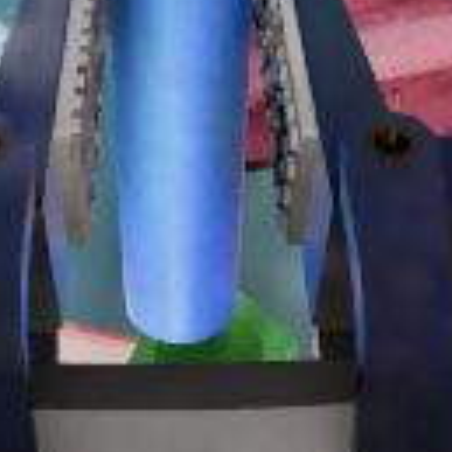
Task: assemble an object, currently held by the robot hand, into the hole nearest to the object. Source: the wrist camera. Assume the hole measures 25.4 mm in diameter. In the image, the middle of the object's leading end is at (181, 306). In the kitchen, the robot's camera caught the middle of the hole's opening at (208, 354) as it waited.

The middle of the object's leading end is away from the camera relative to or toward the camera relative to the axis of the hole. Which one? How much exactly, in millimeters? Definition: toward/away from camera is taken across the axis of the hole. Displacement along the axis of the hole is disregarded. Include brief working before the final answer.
Leading end at (181, 306), hole at (208, 354)
Gap along the axis ≈ 11.9 mm
Pushed straight in, it lands at (189, 337)
Its miss has a component of 21.8 px away from the camera
Scale that way ≈ 3.35 px/mm
Offset = 21.8 / 3.35 = 6.5 mm
Answer: Away, 6.5 mm

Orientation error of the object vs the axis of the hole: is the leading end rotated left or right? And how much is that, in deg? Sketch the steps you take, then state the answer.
Leading end at (181, 306)
50 mm back along its center line: (180, 138)
If it were straight, that would be at (136, 140)
The difference has a component of 42.9 px right
At about 5.29 px/mm, that's 42.9 / 5.29 = 8.1 mm
Its tail end leans asin(8.1 / 50) = 9° that way, so its leading end points left
Answer: Left, 9°

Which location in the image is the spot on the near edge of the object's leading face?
(191, 347)

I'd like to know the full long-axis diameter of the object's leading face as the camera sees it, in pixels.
107 px

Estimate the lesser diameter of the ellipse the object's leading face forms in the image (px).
80 px

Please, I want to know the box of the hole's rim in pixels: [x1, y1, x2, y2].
[153, 312, 264, 400]

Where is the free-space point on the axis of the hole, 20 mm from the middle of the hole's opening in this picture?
(194, 301)

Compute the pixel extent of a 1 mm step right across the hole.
4.4

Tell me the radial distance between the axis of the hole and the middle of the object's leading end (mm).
7.2 mm

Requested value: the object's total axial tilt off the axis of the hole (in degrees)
10°
